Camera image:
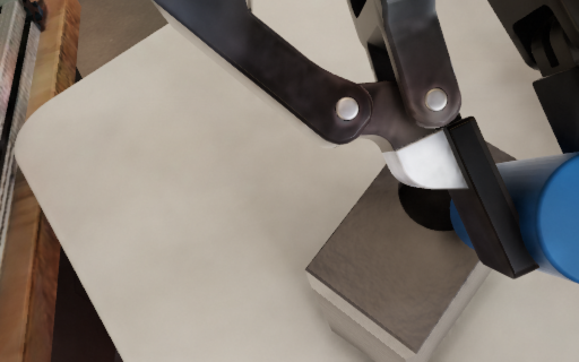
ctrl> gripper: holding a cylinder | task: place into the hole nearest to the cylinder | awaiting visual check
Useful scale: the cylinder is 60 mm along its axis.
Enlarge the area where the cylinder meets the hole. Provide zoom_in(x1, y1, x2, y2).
zoom_in(249, 30, 579, 360)
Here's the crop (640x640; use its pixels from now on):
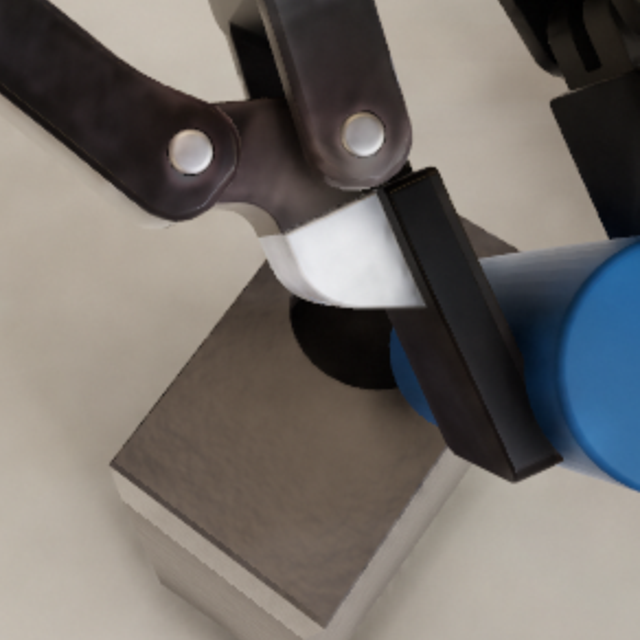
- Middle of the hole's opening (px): (373, 309)
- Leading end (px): (474, 347)
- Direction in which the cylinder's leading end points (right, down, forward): [0.01, 0.02, 1.00]
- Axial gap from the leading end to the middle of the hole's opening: 9.6 mm
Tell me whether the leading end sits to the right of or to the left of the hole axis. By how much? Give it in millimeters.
Right, 13.7 mm
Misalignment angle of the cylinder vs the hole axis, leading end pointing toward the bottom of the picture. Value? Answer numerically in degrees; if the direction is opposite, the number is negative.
-20.4
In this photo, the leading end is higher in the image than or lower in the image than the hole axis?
Lower
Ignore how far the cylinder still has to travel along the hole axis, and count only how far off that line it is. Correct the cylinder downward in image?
No
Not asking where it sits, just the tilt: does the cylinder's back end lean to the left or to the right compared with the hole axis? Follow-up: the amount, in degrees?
Right, 5.3°
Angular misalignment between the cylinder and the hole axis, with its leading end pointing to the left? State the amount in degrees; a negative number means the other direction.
5.3
